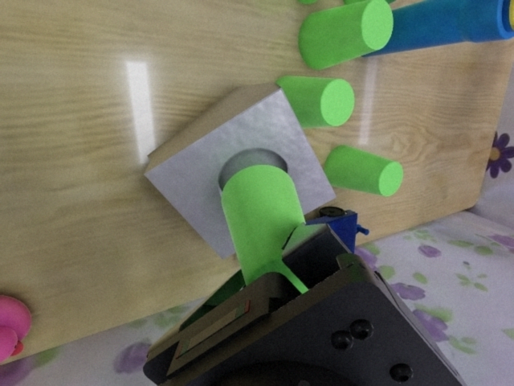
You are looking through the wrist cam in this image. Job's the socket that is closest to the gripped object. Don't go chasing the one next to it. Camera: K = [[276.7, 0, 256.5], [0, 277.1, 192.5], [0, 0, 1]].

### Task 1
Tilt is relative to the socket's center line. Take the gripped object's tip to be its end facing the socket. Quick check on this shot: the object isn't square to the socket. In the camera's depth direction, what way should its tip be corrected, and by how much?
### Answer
Away from the camera, 5.2°
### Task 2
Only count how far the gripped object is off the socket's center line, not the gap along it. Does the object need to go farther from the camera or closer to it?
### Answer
Closer to the camera, by 2.8 mm.
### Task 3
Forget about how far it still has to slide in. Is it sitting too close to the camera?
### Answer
No
